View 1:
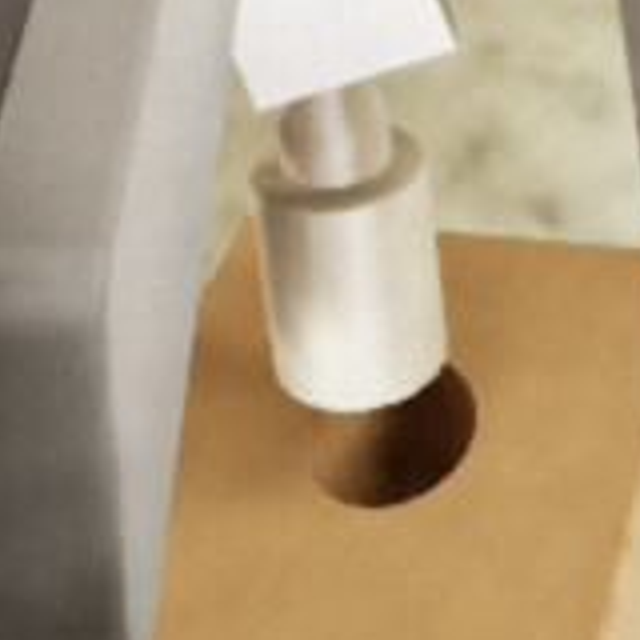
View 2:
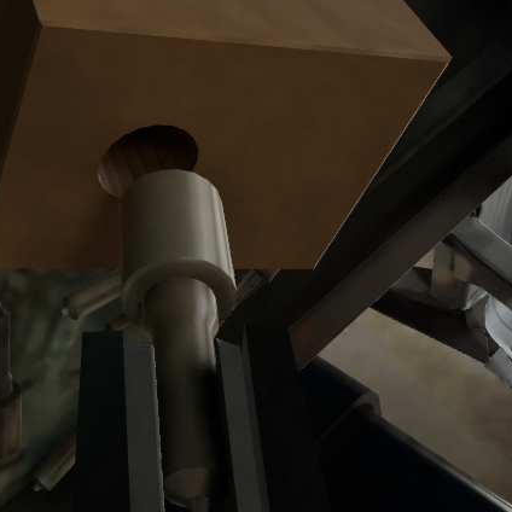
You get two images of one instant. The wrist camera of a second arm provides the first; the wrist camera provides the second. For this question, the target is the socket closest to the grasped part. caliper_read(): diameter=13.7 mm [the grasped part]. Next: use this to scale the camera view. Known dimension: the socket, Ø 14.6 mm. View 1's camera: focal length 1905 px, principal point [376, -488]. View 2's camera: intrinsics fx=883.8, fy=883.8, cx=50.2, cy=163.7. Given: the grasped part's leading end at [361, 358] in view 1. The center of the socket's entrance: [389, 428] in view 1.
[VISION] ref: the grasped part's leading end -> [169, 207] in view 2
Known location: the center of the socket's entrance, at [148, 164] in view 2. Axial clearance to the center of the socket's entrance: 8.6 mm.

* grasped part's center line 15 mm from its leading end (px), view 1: [340, 186]
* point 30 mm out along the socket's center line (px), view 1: [291, 150]
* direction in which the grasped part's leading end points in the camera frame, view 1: [0.11, 0.98, 0.18]
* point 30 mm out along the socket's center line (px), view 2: [218, 338]
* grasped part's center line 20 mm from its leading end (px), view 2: [180, 318]
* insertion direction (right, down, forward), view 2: [-0.20, -0.68, 0.70]
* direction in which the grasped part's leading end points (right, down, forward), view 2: [0.04, -0.61, 0.79]
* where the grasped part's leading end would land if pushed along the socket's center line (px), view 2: [151, 163]
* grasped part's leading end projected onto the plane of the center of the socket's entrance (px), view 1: [388, 433]
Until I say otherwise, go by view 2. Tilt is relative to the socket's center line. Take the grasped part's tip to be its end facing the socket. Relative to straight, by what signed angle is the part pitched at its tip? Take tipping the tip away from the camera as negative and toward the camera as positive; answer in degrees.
-11°
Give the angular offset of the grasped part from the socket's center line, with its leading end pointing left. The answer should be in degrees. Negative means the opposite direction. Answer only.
-11
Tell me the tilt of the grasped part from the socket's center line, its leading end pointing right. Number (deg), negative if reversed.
+11
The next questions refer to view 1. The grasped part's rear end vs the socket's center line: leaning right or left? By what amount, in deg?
11° right
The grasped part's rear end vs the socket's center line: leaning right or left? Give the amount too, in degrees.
11° right
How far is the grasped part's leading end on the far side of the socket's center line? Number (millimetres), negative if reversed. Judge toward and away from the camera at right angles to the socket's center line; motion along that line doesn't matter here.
-0.5
